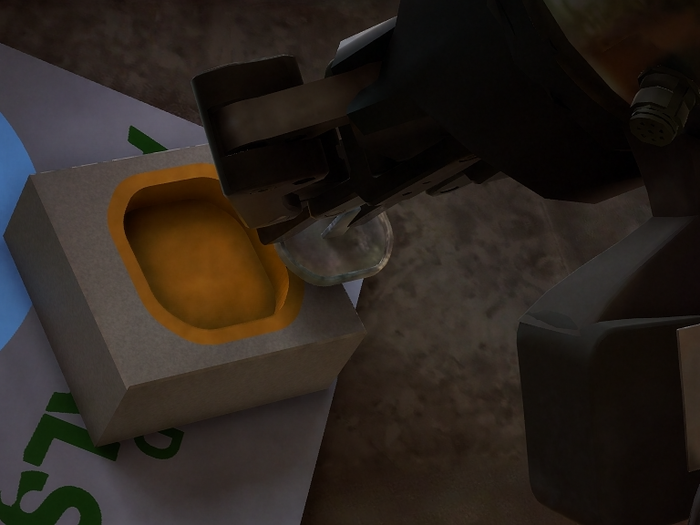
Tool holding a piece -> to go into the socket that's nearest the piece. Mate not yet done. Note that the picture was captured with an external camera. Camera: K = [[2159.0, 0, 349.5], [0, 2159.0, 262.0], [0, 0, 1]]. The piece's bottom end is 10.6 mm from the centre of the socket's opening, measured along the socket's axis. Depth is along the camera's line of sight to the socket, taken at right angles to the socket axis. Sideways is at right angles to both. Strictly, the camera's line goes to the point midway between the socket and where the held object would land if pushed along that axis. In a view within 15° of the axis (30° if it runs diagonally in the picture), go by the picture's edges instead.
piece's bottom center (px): (320, 215)
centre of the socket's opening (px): (206, 251)
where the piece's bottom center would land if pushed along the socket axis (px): (307, 238)
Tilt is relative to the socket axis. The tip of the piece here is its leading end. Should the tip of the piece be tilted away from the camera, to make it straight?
No
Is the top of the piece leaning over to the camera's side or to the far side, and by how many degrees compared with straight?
To the camera's side, 5 degrees.
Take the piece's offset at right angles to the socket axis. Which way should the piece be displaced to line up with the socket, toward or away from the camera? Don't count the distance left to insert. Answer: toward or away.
toward
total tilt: 7 degrees
